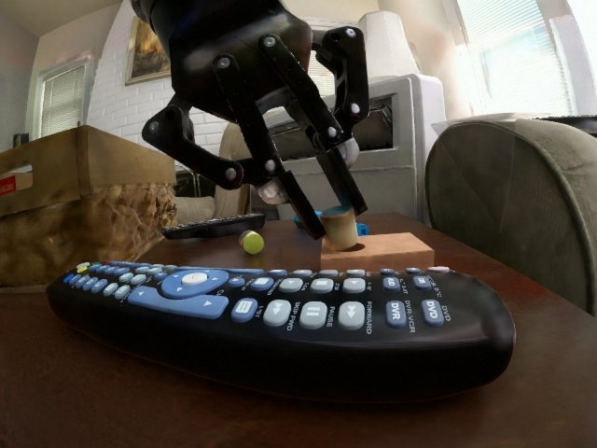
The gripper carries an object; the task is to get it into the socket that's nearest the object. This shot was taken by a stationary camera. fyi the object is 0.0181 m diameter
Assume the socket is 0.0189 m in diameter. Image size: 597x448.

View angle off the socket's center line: 74.3 degrees
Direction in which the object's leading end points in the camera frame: [0.25, 0.92, 0.29]
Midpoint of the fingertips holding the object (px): (336, 222)
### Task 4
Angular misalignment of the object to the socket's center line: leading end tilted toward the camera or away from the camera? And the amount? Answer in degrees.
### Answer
Away, 9.0 degrees
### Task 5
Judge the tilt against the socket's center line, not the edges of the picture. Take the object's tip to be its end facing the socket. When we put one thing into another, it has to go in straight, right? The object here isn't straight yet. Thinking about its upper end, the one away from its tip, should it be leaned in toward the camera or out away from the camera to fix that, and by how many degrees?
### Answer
Out away from the camera, 9.0 degrees.
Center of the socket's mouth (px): (348, 247)
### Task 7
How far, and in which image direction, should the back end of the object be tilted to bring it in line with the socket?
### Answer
8.1° to the right
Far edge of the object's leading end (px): (342, 236)
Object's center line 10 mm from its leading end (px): (339, 226)
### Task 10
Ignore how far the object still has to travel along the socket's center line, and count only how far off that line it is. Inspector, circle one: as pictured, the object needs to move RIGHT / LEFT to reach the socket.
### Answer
Right
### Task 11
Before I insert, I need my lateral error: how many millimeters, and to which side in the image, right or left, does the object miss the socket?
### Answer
3.1 mm, left
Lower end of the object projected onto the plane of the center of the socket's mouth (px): (342, 247)
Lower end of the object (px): (342, 243)
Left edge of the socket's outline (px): (331, 247)
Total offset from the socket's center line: 3.3 mm
